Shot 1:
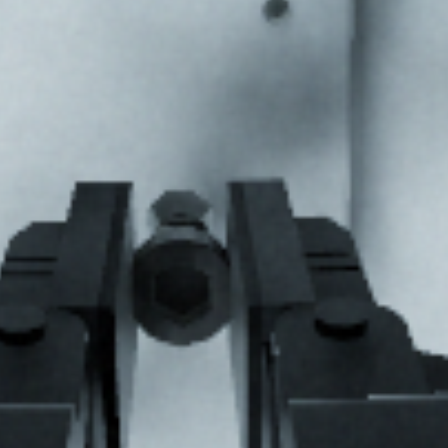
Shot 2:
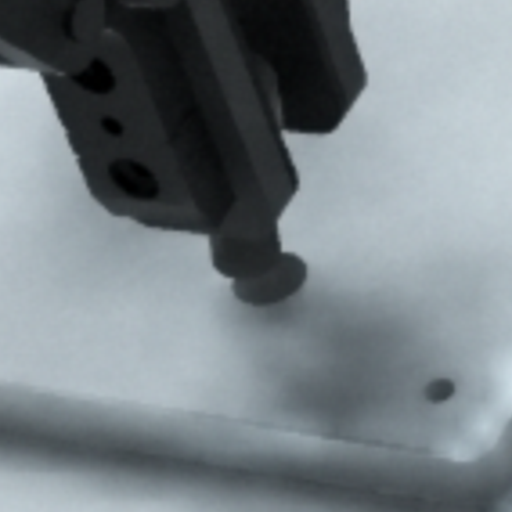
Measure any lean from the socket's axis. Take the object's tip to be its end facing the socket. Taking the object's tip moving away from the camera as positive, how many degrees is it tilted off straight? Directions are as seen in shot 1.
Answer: 9.8°
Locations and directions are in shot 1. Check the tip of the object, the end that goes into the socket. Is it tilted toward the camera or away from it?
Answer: Away from it
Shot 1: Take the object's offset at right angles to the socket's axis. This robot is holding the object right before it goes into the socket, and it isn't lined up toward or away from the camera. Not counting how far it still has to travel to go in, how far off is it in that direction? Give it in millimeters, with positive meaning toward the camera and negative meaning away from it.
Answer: -2.0 mm
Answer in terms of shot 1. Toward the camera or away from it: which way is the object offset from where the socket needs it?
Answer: Away
